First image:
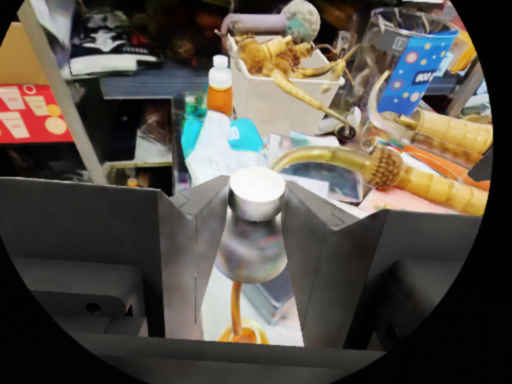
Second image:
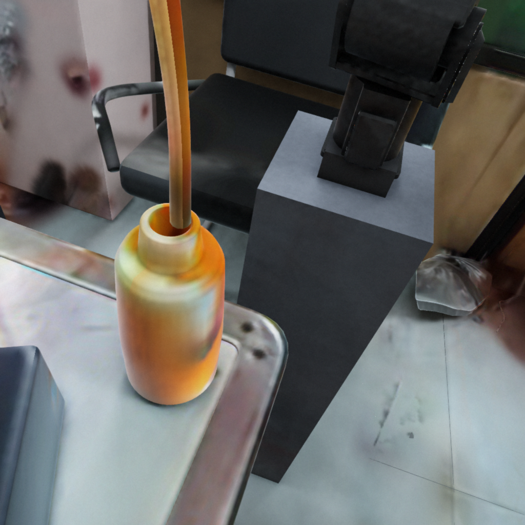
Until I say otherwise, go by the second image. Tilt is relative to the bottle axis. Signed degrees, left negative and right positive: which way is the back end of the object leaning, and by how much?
-4°
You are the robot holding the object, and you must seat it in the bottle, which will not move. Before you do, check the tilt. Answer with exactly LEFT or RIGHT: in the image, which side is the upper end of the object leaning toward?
LEFT
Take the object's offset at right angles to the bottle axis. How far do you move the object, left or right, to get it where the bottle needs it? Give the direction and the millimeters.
3.4 mm left
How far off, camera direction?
5.7 mm too close to the camera.
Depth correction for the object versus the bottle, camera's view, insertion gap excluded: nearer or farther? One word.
farther
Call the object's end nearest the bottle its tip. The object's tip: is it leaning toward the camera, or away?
away
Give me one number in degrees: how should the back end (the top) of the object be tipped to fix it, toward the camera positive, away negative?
-6°
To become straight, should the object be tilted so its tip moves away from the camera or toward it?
It should be tilted so its tip moves toward the camera.
